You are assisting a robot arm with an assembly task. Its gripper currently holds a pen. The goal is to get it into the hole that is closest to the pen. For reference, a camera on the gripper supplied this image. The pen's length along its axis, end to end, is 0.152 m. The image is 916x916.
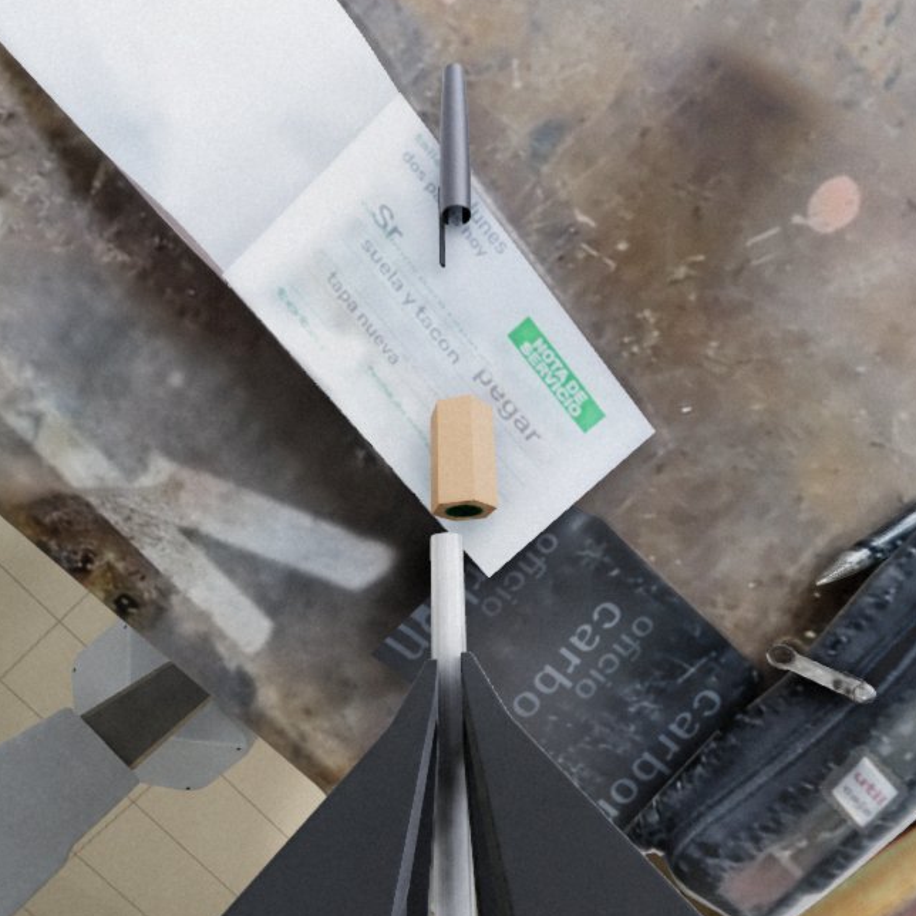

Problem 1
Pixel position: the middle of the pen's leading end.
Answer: [446, 537]

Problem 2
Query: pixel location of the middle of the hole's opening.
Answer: [463, 511]

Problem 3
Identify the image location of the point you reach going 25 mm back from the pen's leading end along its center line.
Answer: [448, 617]

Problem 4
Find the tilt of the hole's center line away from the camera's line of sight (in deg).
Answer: 71 degrees

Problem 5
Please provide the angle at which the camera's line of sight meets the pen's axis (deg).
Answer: 75 degrees

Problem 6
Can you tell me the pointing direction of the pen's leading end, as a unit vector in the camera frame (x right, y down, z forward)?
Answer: [-0.02, -0.96, 0.27]

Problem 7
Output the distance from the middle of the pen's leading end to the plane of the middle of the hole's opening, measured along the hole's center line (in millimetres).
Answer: 7.8 mm

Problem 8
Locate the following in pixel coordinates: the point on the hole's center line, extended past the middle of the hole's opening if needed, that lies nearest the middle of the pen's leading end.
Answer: [464, 534]

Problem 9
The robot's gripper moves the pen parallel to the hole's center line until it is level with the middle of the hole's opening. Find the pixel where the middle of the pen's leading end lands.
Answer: [446, 513]

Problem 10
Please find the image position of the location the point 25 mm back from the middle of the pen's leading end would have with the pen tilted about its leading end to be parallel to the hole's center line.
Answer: [448, 617]

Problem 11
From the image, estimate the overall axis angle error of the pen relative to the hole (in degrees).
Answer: 0 degrees
